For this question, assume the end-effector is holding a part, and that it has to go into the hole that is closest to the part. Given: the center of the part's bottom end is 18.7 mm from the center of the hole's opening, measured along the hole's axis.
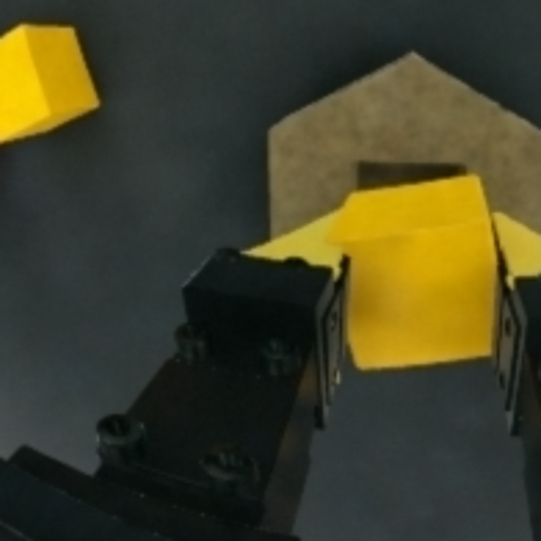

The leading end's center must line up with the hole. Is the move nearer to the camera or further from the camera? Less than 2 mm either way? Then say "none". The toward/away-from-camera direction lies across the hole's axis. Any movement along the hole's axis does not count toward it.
none

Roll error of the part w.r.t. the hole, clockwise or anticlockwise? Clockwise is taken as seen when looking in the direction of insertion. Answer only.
anticlockwise

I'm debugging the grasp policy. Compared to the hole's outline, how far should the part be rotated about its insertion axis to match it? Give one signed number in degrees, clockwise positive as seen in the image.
12°
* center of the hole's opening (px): (407, 216)
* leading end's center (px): (424, 241)
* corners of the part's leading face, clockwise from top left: (349, 192), (477, 172), (496, 284), (374, 301)
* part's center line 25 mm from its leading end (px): (420, 291)
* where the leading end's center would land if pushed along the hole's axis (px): (421, 214)
